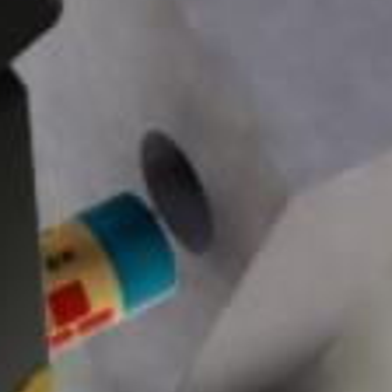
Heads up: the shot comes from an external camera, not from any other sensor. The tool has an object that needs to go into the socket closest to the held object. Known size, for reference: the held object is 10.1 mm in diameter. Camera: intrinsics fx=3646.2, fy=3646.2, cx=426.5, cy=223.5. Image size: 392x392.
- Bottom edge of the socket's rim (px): [204, 254]
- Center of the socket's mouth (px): [176, 192]
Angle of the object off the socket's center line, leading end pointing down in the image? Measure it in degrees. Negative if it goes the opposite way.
-1
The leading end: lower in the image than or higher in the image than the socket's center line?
Lower
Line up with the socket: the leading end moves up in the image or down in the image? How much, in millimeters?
Up, 3.0 mm
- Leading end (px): [154, 239]
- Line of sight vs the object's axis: 72°
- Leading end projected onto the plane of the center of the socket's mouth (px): [194, 221]
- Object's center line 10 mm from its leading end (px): [57, 286]
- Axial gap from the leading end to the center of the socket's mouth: 4.2 mm
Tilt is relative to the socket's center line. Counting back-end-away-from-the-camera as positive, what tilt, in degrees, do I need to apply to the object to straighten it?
-3 degrees
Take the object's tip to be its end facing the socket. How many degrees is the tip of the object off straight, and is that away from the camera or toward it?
3°, toward the camera
